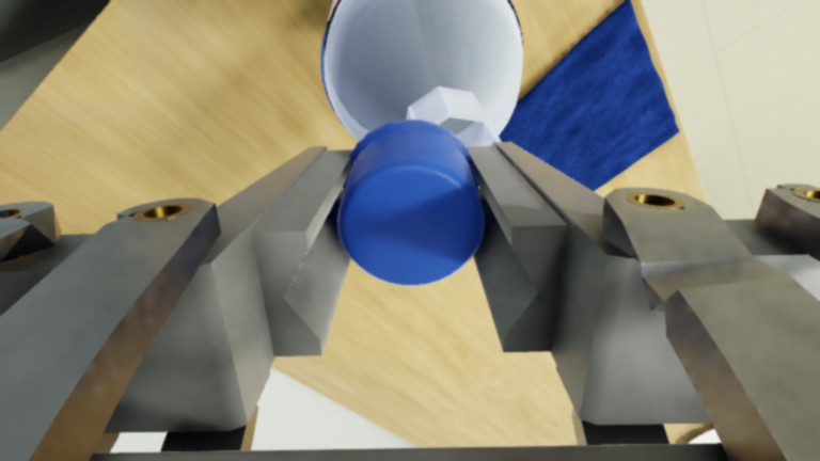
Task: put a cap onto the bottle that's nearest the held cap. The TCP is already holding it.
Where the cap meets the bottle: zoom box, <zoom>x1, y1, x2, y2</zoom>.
<zoom>300, 30, 620, 350</zoom>
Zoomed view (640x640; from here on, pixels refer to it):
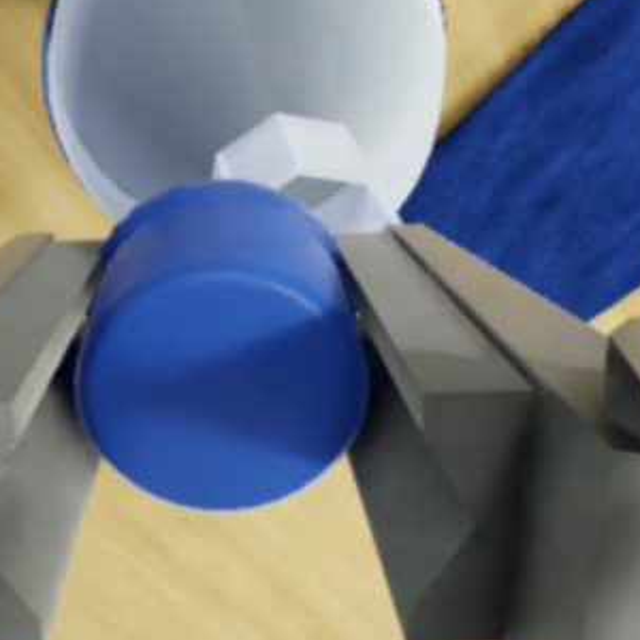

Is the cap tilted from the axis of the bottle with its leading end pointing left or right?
right

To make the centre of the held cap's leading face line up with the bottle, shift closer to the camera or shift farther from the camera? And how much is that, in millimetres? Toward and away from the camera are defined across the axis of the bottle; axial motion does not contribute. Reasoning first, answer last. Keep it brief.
Leading end at (221,311), bottle at (310,256)
Gap along the axis ≈ 14.1 mm
Pushed straight on, it lands at (211,257)
Its miss has a component of 26.6 px closer to the camera
Scale that way ≈ 6.24 px/mm
Offset = 26.6 / 6.24 = 4.3 mm
Final answer: farther, 4.3 mm

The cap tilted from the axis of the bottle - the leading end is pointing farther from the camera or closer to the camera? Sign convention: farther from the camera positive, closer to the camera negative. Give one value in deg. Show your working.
If it were straight, the cap would be seen about 33° from end-on
It's seen about 25° from end-on
Its rear end leans 33 - 25 = 8° closer to the camera, so its leading end points farther from the camera
Final answer: +8

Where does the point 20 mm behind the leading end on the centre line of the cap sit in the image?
(221,392)

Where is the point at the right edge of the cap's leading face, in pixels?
(353,277)

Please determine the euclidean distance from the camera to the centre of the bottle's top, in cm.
12.1 cm

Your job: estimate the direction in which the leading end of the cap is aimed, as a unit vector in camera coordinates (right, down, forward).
[0.00, -0.52, 0.85]

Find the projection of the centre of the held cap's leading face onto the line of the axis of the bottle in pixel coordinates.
(330,309)

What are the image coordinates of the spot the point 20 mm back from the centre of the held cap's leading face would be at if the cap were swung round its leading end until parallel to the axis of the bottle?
(238,410)
